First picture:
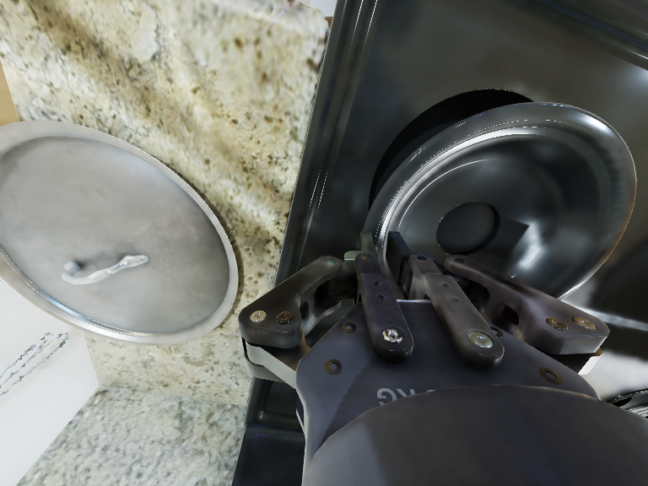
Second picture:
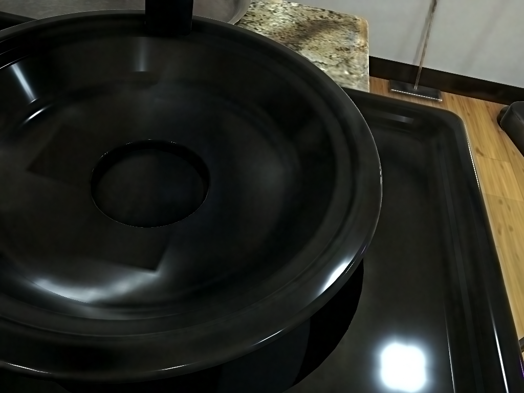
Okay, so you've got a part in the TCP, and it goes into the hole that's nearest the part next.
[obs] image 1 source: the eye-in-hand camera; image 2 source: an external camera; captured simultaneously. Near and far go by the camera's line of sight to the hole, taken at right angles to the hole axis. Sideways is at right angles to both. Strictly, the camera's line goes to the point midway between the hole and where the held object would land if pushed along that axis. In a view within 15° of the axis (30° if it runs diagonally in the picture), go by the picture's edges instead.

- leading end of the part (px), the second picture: (151, 187)
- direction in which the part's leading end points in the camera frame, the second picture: [-0.15, 0.66, 0.73]

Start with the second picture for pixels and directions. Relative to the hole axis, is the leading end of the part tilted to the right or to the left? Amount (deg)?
left, 1 deg
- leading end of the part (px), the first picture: (464, 227)
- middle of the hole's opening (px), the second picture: (192, 231)
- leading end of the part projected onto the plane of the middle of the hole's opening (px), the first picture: (450, 216)
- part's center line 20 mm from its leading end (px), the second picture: (149, 153)
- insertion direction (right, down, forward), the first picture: [0.01, -0.48, 0.88]
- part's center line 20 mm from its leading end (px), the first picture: (478, 238)
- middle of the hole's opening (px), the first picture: (459, 197)
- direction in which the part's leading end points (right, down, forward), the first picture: [-0.02, -0.47, 0.88]
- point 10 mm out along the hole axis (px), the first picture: (465, 201)

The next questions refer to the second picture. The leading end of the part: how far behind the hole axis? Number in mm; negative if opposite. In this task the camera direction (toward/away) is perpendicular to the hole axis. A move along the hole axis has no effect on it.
5.0

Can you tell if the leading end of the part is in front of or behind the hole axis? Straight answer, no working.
behind

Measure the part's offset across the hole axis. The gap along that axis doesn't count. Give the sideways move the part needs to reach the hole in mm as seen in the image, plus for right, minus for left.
+17.5 mm

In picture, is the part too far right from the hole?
No
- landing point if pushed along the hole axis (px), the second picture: (154, 225)
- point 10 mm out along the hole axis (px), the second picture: (192, 218)
